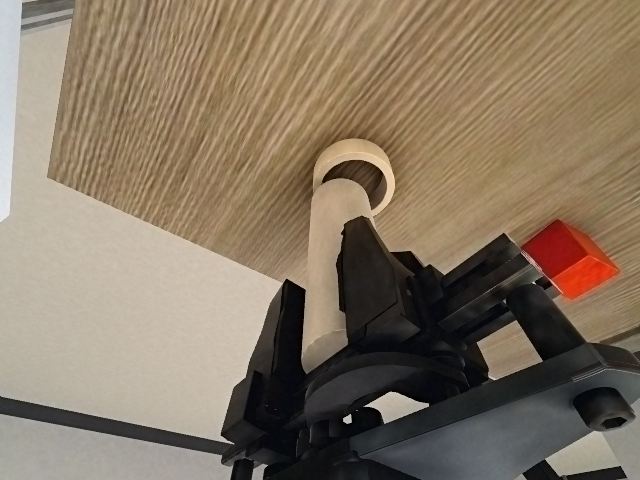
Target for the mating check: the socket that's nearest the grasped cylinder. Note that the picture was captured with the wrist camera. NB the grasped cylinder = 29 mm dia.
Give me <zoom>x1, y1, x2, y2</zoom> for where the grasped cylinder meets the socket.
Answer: <zoom>270, 120, 440, 290</zoom>
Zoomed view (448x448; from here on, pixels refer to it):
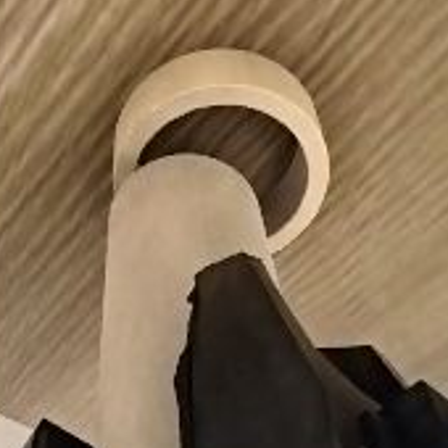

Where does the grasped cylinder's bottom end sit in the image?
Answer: x=184, y=223

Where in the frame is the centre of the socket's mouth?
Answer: x=220, y=184

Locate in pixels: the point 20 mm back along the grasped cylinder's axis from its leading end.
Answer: x=189, y=278

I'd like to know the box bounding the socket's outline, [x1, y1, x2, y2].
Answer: [134, 105, 307, 252]

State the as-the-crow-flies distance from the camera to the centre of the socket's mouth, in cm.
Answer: 15.9 cm

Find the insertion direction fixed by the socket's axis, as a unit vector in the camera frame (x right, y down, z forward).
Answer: [0.02, -0.67, 0.74]

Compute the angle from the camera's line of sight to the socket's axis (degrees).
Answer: 34°

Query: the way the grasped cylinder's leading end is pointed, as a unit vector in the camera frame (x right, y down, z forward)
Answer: [0.01, -0.57, 0.82]

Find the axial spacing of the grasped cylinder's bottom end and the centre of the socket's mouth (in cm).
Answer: 0.29 cm

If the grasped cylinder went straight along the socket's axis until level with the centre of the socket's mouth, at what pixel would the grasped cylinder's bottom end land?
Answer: x=183, y=214

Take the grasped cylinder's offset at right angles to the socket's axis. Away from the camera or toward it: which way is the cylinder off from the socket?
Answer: away

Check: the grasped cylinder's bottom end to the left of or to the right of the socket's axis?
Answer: left

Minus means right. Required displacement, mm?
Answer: -7.5 mm

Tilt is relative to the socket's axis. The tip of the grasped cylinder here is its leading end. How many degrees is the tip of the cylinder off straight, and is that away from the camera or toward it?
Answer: 7°, away from the camera
